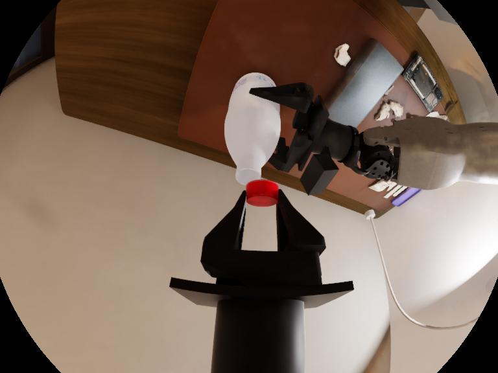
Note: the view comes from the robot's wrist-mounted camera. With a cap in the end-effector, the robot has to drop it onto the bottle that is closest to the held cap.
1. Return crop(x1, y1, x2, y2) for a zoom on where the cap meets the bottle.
crop(220, 130, 320, 230)
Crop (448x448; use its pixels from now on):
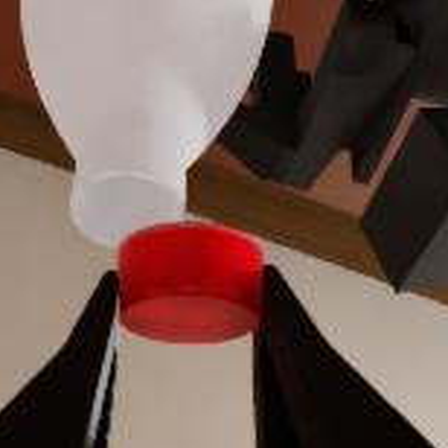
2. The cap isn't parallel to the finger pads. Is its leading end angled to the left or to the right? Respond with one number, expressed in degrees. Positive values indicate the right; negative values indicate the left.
0
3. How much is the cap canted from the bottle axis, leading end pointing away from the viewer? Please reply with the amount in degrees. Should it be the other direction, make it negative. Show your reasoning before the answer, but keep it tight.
If it were straight, the cap would be seen about 50° from end-on
It's seen about 65° from end-on
Its tail end leans 65 - 50 = 15° away from the viewer, so its leading end points toward the viewer
Final answer: -15
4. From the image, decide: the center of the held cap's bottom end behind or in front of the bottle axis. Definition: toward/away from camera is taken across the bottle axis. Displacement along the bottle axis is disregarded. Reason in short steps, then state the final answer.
Leading end at (190, 254), bottle at (127, 212)
Gap along the axis ≈ 7.1 mm
Pushed straight on, it lands at (191, 228)
Its miss has a component of 13.3 px away from the viewer
Scale that way ≈ 3.1 px/mm
Offset = 13.3 / 3.1 = 4.3 mm
Final answer: Behind
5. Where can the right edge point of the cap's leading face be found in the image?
(263, 257)
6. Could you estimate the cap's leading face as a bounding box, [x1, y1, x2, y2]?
[117, 220, 263, 282]
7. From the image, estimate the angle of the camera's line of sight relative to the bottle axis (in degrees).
48 degrees
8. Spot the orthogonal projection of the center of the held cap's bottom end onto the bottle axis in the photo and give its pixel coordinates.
(124, 237)
